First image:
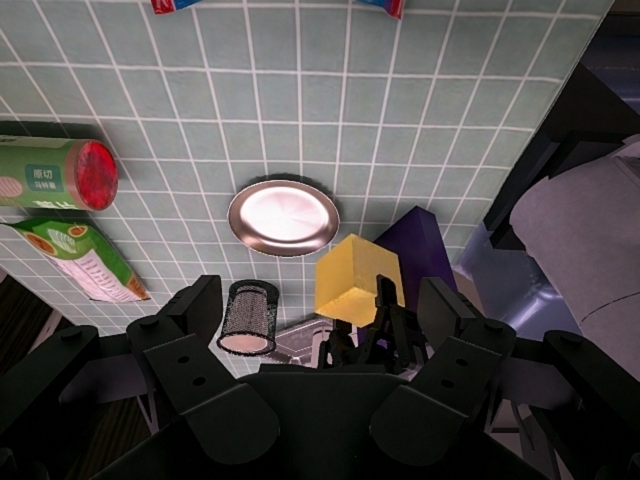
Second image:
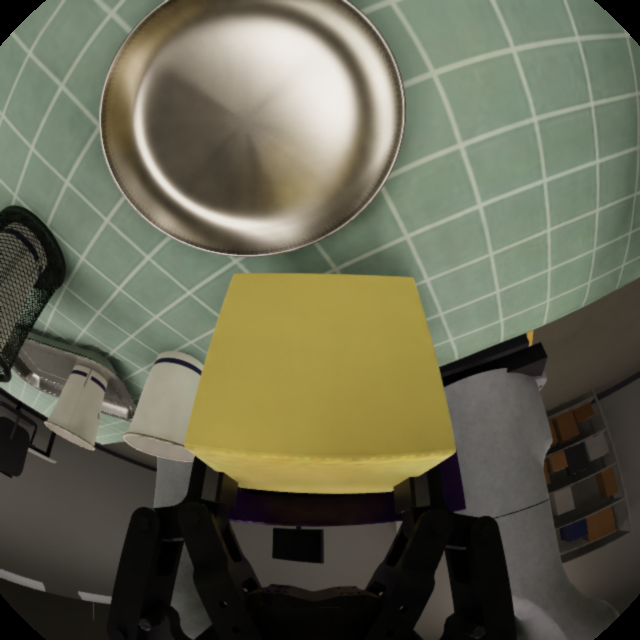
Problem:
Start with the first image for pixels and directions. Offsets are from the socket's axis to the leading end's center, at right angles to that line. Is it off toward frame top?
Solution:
Yes
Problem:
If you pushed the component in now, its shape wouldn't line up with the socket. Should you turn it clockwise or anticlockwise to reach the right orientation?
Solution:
Turn it anticlockwise.
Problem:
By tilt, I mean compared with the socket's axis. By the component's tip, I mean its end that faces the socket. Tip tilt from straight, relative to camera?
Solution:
3° away from the camera.
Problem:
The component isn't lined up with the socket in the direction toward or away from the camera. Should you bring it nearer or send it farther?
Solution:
Farther
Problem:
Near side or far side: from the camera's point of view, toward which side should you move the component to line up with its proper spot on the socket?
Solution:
Far side
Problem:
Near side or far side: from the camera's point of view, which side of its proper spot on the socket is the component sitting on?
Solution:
Near side
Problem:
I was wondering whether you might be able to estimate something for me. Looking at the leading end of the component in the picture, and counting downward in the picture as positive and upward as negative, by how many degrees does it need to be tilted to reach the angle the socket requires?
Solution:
-3°
